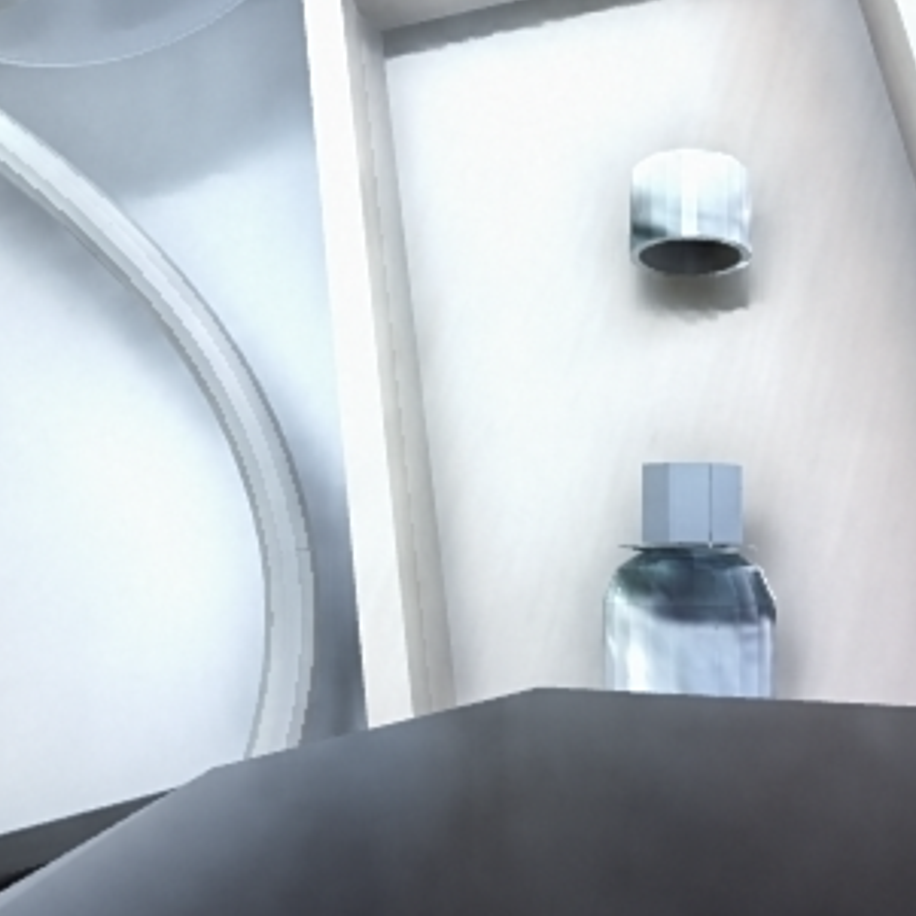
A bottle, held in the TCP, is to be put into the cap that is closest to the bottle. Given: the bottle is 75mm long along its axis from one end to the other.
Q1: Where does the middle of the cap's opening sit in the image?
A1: [690, 257]

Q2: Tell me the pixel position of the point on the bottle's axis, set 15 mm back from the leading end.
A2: [693, 586]

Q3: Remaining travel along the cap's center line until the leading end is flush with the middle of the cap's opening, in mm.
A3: 31.8 mm

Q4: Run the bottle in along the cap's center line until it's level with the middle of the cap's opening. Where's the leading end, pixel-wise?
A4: [691, 234]

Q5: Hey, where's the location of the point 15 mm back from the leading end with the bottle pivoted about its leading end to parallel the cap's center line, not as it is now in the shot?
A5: [693, 585]

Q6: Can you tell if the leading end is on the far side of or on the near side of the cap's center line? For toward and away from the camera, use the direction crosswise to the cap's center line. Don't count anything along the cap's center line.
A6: near side

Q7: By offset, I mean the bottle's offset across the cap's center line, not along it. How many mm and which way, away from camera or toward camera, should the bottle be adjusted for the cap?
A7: 9.0 mm away from the camera.

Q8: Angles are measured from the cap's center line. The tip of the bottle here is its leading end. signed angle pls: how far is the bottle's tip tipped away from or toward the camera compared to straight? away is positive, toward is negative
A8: -8°
